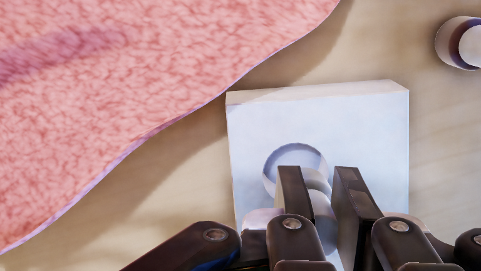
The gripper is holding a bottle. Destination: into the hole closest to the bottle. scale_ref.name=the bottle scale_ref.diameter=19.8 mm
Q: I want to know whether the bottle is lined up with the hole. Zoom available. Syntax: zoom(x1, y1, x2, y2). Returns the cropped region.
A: zoom(220, 100, 390, 270)
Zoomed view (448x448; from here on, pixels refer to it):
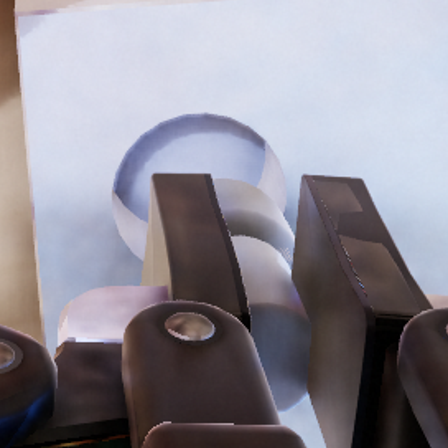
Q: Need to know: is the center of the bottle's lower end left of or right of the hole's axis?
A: Right
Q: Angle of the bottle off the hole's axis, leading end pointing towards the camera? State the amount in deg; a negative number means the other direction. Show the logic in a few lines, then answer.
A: Leading end at (218, 240)
30 mm back along its center line: (248, 322)
If it were straight, that would be at (247, 327)
The difference has a component of 5.3 px towards the camera
At about 7.38 px/mm, that's 5.3 / 7.38 = 0.7 mm
Its rear end leans asin(0.7 / 30) = 1° that way, so its leading end points away from the camera
Answer: -1
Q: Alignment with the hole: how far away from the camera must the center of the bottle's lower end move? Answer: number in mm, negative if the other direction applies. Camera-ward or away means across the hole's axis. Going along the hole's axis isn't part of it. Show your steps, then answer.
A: Leading end at (218, 240), hole at (199, 197)
Gap along the axis ≈ 1.9 mm
Pushed straight in, it lands at (217, 236)
Its miss has a component of 42.4 px away from the camera
Scale that way ≈ 6.43 px/mm
Offset = 42.4 / 6.43 = 6.6 mm
Answer: -6.6
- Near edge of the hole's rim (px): (172, 117)
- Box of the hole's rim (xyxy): [111, 112, 286, 279]
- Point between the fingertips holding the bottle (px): (250, 246)
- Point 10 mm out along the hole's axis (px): (206, 221)
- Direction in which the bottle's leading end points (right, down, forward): [-0.01, -0.23, 0.97]
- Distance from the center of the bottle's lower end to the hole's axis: 6.6 mm
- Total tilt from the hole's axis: 1°
